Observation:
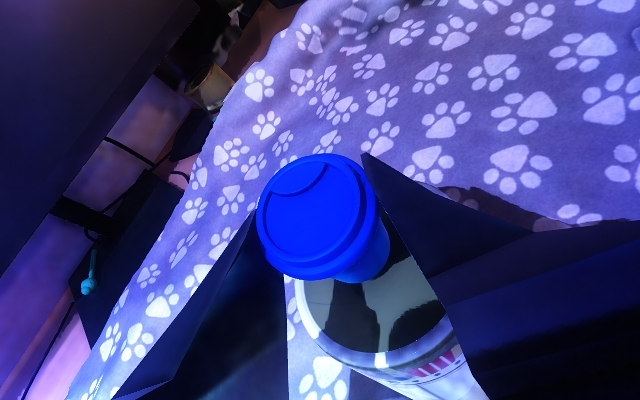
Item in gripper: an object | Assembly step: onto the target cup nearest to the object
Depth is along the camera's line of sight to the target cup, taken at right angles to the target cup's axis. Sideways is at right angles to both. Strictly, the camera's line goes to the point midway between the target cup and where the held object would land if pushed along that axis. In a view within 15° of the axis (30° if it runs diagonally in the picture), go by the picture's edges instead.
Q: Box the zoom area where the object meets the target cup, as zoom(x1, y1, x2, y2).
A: zoom(190, 20, 570, 400)
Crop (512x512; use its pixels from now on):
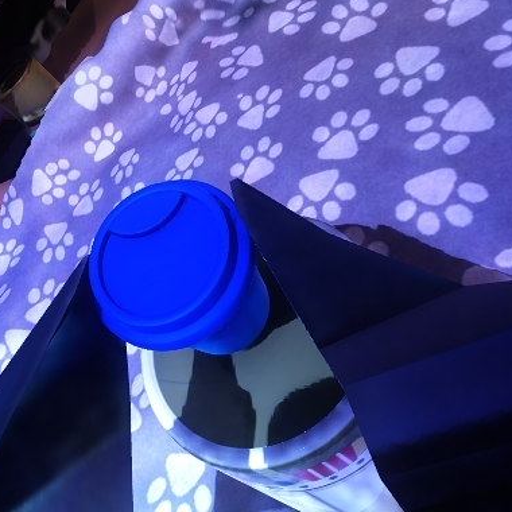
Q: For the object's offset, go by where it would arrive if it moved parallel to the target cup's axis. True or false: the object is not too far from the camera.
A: False
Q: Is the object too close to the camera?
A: No.
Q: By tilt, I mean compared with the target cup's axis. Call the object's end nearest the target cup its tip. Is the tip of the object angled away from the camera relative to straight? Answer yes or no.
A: yes
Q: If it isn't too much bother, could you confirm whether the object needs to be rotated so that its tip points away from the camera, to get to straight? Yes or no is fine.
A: No
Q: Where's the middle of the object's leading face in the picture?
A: (223, 307)
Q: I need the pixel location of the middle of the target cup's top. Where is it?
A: (247, 326)
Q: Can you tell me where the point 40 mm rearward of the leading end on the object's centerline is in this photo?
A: (164, 257)
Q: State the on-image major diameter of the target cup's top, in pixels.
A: 270 px
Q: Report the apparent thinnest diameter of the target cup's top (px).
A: 233 px
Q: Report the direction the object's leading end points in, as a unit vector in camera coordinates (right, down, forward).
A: [0.40, 0.38, 0.83]
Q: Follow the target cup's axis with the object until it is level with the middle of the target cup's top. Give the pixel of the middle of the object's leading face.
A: (236, 317)
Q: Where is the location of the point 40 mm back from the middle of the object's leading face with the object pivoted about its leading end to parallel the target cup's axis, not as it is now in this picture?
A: (137, 240)
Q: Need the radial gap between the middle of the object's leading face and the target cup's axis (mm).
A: 4.7 mm
